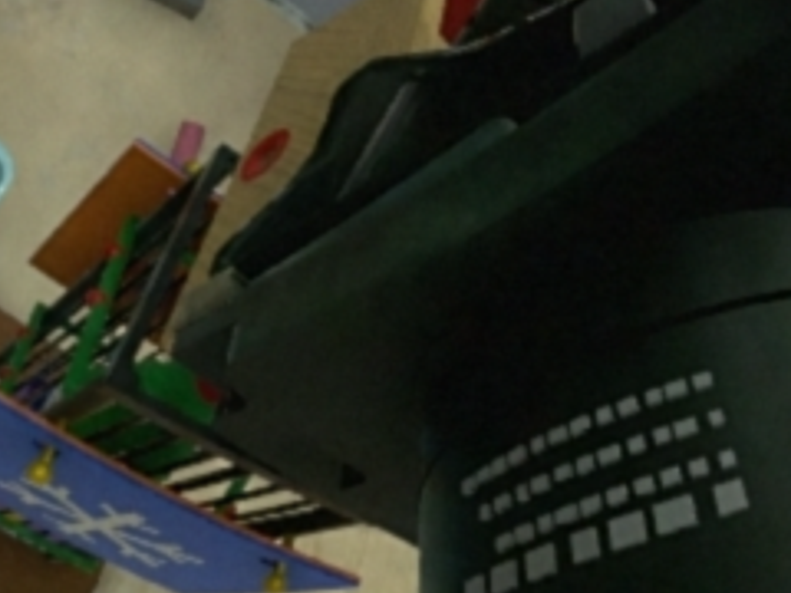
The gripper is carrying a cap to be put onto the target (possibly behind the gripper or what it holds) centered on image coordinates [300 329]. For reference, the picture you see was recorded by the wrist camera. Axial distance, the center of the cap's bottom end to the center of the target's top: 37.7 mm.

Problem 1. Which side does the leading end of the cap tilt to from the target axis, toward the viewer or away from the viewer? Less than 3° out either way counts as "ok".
toward

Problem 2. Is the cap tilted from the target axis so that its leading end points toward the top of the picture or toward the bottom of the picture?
up

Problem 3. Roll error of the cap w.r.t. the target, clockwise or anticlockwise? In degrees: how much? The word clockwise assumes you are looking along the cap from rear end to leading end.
0°

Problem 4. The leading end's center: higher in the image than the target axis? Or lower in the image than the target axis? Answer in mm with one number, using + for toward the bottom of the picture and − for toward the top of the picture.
-0.6

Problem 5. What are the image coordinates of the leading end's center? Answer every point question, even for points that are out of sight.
(373, 287)

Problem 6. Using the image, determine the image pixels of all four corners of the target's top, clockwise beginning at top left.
(222, 139), (441, 281), (389, 526), (104, 384)

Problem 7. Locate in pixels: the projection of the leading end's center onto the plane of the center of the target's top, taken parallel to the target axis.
(298, 328)

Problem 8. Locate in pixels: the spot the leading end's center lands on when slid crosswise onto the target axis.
(375, 288)
